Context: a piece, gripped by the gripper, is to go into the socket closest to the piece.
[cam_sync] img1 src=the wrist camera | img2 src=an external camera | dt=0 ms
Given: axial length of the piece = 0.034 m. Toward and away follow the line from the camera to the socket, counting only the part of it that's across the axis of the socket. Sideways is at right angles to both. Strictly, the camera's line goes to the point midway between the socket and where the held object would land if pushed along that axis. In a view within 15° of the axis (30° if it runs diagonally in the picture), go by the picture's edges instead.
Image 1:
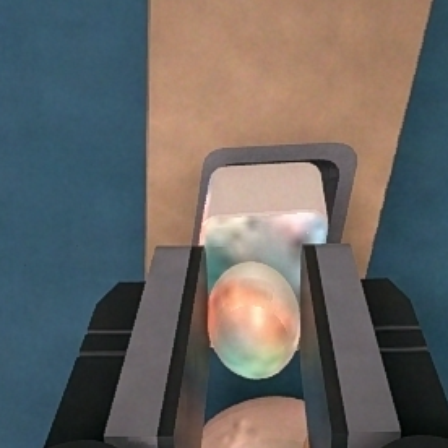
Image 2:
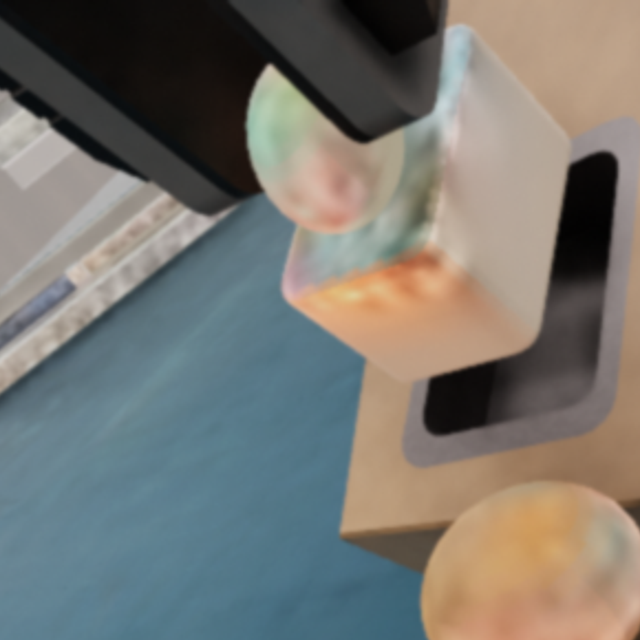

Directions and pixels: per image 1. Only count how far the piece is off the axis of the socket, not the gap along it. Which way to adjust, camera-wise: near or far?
Far.

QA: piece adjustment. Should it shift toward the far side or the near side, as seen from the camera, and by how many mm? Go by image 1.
Far side, 3 mm

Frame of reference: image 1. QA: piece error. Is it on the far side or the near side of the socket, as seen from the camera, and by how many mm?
Near side, 3 mm

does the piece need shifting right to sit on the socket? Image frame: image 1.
yes

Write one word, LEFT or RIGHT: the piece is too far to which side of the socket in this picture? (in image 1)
LEFT

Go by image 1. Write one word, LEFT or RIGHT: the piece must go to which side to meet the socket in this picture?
RIGHT

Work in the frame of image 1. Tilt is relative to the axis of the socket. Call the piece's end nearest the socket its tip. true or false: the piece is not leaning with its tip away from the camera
false
